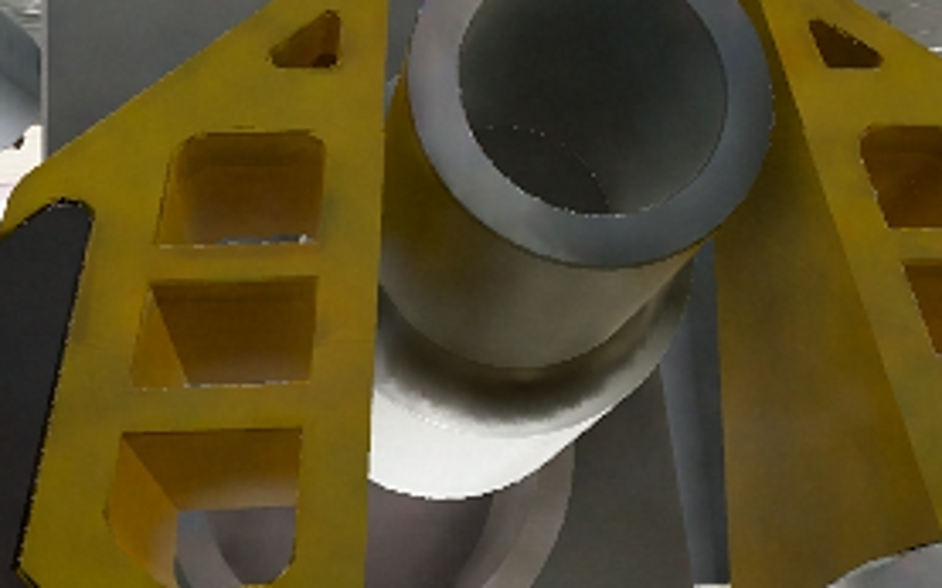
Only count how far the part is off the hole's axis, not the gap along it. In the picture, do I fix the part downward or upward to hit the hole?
Fix it downward in the picture.
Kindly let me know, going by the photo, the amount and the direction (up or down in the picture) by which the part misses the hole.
Up, 14.8 mm
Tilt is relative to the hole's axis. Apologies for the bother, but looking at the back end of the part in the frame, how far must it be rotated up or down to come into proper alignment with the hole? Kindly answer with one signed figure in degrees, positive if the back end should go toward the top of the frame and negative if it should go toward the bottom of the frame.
-4°
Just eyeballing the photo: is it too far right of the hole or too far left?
It's too far right.
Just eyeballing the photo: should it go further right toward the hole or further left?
It should go further left.
